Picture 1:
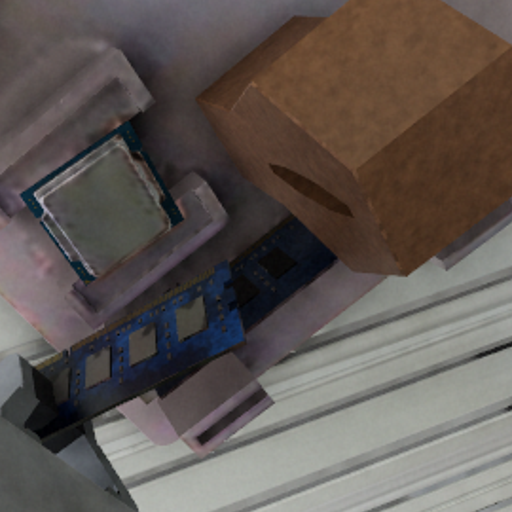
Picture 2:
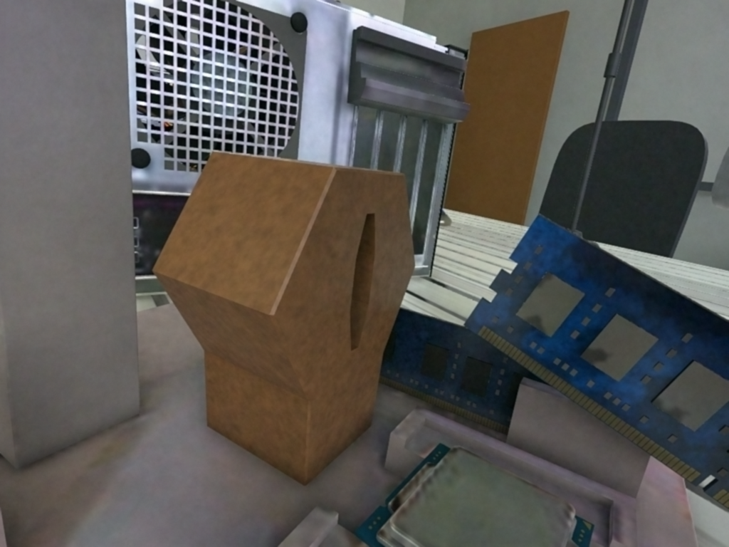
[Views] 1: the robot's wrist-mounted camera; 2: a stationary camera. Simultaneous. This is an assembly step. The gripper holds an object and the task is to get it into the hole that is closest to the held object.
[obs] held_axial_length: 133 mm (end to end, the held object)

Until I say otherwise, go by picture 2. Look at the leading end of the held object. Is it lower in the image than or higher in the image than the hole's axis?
Higher
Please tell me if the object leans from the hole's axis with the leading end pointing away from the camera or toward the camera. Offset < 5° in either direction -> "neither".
Toward
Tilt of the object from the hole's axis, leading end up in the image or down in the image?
Up
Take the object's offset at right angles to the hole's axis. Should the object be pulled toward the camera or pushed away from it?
pulled
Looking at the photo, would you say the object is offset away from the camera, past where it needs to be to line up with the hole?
Yes
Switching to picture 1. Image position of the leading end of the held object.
[236, 298]
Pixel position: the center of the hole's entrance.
[307, 188]
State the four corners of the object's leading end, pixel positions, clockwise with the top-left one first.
[226, 259], [229, 263], [246, 343], [244, 340]
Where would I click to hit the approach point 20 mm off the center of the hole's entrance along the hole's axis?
[242, 239]
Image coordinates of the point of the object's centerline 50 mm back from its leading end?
[79, 380]
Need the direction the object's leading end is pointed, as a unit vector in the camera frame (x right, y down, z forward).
[0.78, -0.45, -0.43]
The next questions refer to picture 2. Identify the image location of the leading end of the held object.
[498, 272]
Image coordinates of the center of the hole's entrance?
[362, 284]
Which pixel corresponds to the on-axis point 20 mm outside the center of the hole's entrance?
[435, 305]
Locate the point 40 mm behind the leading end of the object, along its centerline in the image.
[680, 386]
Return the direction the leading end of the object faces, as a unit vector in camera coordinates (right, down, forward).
[-0.78, -0.55, 0.30]
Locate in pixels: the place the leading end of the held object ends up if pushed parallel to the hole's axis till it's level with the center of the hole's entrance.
[378, 245]
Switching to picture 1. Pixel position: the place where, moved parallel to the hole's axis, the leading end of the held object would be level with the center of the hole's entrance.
[338, 218]
